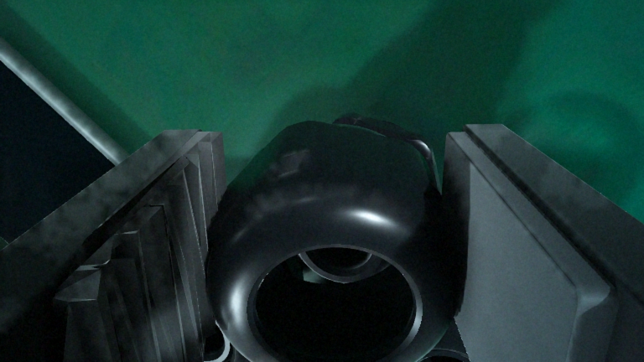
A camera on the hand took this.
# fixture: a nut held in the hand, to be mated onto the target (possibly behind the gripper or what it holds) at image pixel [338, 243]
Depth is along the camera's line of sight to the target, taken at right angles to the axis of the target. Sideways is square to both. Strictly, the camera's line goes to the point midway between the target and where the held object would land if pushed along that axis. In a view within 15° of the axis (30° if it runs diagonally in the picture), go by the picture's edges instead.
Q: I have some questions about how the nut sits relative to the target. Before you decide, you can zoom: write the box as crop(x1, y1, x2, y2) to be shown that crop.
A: crop(140, 32, 470, 362)
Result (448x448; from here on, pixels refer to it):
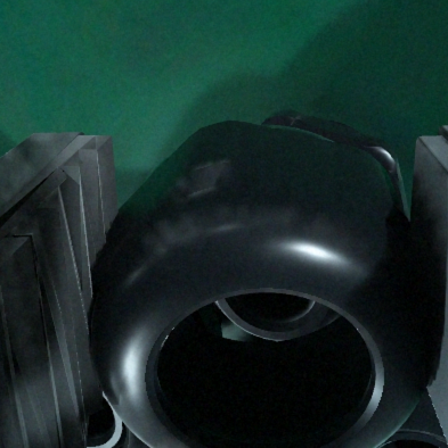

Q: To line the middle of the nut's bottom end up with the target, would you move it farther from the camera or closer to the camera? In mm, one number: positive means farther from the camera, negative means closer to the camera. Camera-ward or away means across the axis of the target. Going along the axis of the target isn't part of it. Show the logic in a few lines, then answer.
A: Leading end at (260, 249), target at (270, 287)
Gap along the axis ≈ 9.3 mm
Pushed straight on, it lands at (276, 222)
Its miss has a component of 59.4 px closer to the camera
Scale that way ≈ 5.44 px/mm
Offset = 59.4 / 5.44 = 10.9 mm
=> 10.9

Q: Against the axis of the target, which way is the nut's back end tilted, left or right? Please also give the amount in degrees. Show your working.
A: Leading end at (260, 249)
20 mm back along its center line: (263, 343)
If it were straight, that would be at (215, 326)
The difference has a component of 50.5 px right
At about 8.86 px/mm, that's 50.5 / 8.86 = 5.7 mm
Its back end leans asin(5.7 / 20) = 17° that way, so its leading end points left
=> 17° right

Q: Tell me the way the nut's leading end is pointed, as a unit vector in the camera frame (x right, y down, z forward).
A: [0.01, -0.47, 0.88]
